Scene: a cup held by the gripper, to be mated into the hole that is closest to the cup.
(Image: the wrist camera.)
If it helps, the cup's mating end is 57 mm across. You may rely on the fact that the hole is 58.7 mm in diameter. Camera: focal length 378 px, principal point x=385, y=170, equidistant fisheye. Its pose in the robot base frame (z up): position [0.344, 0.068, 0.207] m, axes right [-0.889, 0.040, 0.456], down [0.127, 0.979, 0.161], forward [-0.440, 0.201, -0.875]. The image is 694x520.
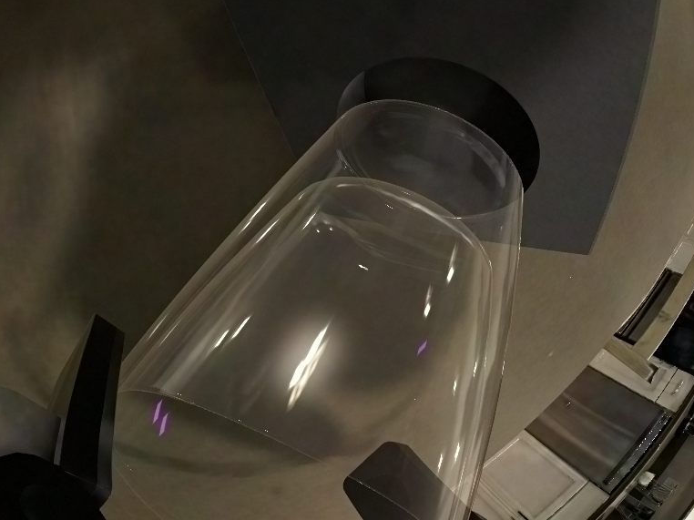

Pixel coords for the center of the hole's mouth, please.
x=433, y=149

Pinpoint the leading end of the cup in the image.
x=425, y=172

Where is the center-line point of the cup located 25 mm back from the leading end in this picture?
x=385, y=258

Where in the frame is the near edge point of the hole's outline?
x=464, y=65

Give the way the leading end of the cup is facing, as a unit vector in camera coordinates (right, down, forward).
[0.40, -0.77, 0.50]

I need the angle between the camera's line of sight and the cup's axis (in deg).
58°

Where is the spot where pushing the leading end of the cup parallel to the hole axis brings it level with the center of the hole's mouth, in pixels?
x=436, y=142

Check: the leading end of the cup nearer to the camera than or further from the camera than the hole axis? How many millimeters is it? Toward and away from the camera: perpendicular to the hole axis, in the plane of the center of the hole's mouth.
nearer, 3 mm

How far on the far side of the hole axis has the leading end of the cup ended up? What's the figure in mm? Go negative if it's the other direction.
-3

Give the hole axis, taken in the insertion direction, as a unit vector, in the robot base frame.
[-0.66, -0.56, -0.50]

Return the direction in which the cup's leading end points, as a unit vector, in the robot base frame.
[-0.67, -0.64, -0.38]

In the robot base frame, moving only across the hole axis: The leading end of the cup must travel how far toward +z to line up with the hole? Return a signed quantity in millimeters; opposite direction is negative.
-2

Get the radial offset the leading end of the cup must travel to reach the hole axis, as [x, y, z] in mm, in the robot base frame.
[-0.3, 2.2, -2.1]

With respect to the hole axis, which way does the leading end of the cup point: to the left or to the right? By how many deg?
right, 3°

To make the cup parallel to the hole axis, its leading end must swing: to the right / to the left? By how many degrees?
left, 3°

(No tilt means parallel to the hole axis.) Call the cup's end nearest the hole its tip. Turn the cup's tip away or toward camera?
away

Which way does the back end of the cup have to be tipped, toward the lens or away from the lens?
Toward the lens
